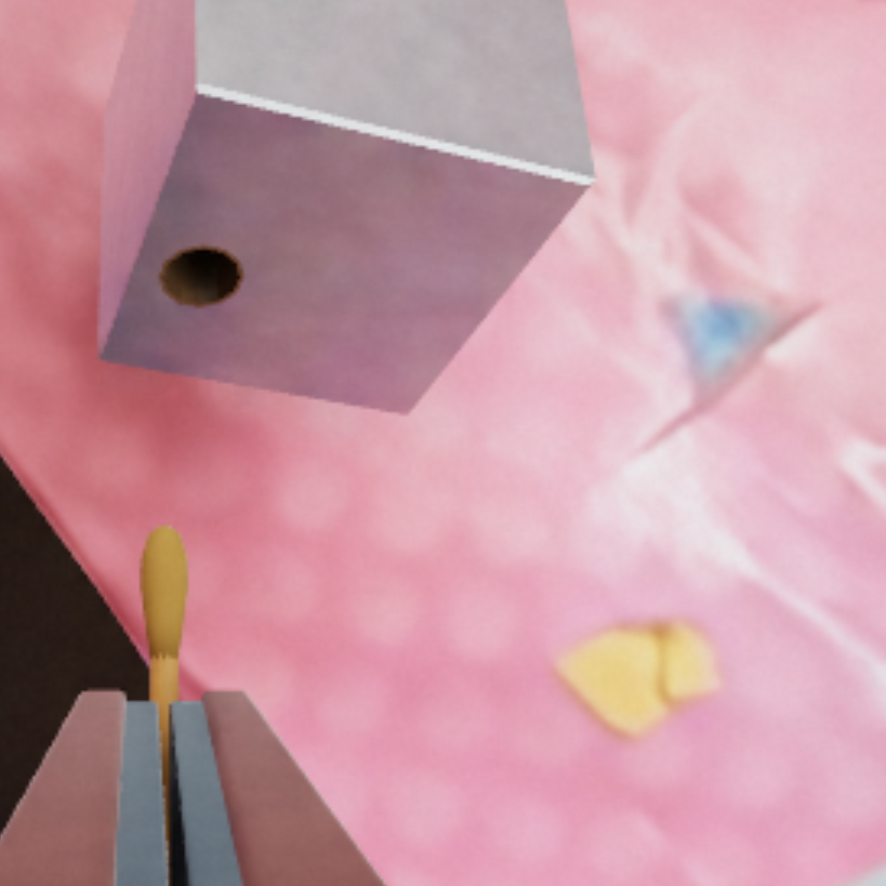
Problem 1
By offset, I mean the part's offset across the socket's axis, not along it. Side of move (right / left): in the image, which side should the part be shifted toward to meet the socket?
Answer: Right
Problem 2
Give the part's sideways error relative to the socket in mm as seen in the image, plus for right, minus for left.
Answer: -4 mm
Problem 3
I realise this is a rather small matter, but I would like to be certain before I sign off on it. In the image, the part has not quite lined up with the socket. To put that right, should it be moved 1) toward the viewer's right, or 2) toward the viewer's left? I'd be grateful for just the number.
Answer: 1
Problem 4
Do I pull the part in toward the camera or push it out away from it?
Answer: Push it out away from the camera, 3 mm.
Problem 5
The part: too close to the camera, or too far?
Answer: Too close
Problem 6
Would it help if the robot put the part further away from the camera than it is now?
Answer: Yes
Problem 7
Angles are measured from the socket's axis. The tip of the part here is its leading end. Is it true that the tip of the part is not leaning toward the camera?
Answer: No
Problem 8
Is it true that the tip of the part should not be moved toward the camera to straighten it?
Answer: Yes
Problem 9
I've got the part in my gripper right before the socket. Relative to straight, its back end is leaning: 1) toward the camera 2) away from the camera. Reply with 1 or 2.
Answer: 2
